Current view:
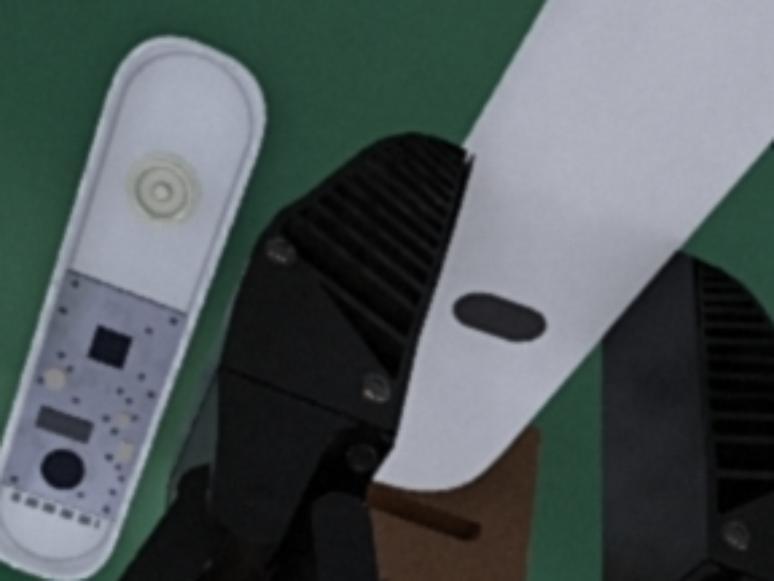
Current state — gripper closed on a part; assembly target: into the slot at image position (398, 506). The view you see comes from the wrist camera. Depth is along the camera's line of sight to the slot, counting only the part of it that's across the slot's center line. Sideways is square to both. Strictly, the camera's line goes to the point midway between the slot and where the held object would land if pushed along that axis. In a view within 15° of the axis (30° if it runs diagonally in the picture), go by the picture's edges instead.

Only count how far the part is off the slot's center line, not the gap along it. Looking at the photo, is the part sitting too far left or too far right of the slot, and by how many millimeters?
Too far left, 7.4 mm
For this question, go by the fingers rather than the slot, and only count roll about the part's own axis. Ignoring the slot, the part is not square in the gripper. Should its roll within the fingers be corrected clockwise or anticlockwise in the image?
Clockwise
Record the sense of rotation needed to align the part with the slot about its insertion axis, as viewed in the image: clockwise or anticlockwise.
clockwise
